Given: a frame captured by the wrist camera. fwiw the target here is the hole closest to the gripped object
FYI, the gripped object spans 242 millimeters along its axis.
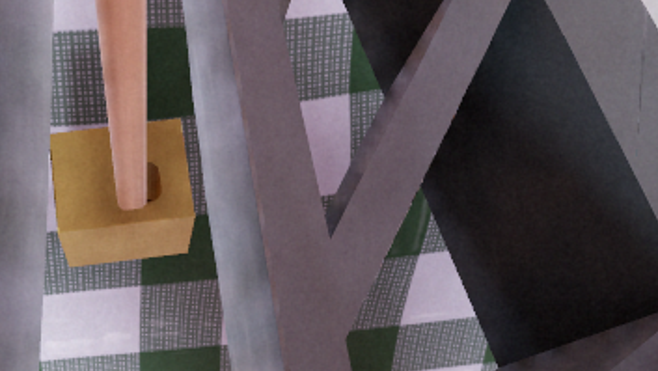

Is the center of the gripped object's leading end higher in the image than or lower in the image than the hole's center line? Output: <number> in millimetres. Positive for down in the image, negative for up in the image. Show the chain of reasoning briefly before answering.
Leading end at (131, 196), hole at (139, 182)
Gap along the axis ≈ 2.9 mm
Pushed straight in, it lands at (131, 199)
Its miss has a component of 17.0 px down in the image
Scale that way ≈ 4.62 px/mm
Offset = 17.0 / 4.62 = 3.7 mm
So: 3.7
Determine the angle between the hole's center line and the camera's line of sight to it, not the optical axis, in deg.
15°
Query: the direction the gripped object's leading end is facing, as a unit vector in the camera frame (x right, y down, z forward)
[0.02, 0.37, 0.93]
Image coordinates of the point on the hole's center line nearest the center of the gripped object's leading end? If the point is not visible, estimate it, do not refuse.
(139, 179)
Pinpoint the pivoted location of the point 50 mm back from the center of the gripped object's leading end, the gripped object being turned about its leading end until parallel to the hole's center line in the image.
(128, 120)
